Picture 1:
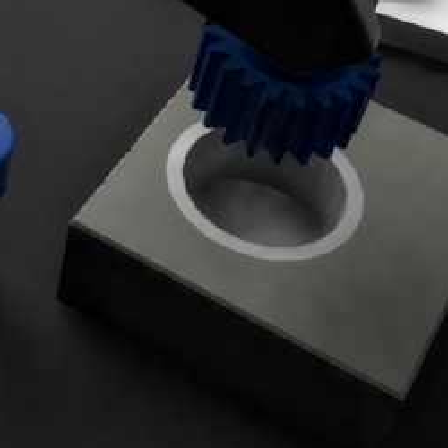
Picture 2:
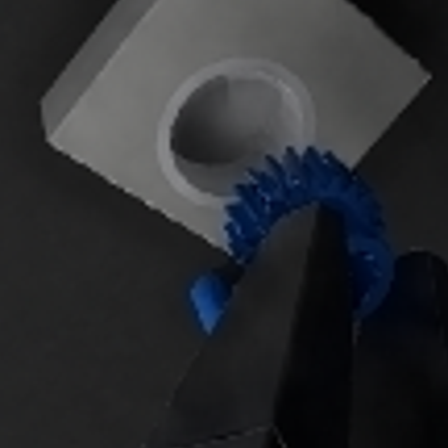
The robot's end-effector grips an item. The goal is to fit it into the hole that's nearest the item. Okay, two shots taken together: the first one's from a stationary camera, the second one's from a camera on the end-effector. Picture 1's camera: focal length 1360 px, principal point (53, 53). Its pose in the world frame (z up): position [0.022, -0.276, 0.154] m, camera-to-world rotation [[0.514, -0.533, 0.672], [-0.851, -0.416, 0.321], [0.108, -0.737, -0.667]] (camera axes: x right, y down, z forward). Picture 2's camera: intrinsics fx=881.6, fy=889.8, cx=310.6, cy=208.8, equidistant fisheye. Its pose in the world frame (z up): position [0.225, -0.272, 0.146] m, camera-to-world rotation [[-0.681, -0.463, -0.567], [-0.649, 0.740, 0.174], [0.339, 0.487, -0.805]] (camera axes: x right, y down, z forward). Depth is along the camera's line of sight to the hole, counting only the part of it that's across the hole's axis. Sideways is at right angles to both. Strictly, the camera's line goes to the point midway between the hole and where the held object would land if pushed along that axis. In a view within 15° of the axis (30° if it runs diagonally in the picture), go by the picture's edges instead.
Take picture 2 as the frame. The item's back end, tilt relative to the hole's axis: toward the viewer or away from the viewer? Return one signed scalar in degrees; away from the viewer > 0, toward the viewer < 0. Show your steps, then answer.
If it were straight, the item would be seen about 36° from end-on
It's seen about 36° from end-on
Its back end leans 36 - 36 = 0°
=> 0
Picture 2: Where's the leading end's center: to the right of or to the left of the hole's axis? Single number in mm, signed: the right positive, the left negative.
0.7
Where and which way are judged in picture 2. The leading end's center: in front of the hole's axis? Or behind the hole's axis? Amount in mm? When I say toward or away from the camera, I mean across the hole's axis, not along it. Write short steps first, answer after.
Picture 2: leading end at (292, 211), hole at (238, 135)
Picture 1: leading end at (273, 100), hole at (264, 182)
Let g be the gap along the axis, d the offset away from picture 2's camera, and s the offset to the right in picture 2
s ≈ 0.7 mm
In picture 2 it looks 14.2 mm out along the axis: 0.5 g + 0.87 d = 14.2
In picture 1 it looks 10.3 mm out along the axis: 0.71 g - 0.61 d - 0.37 s = 10.3
Solving: g = 19.3 mm, d = 5.2 mm
=> behind, 5.2 mm
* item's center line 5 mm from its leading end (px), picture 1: (282, 72)
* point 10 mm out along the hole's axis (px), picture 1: (280, 132)
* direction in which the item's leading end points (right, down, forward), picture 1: [-0.14, 0.72, 0.68]
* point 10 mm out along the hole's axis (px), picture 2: (255, 162)
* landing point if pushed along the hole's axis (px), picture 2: (255, 155)
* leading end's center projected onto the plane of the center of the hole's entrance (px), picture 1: (242, 201)
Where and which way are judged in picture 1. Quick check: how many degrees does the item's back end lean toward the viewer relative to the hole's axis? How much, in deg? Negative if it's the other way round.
1
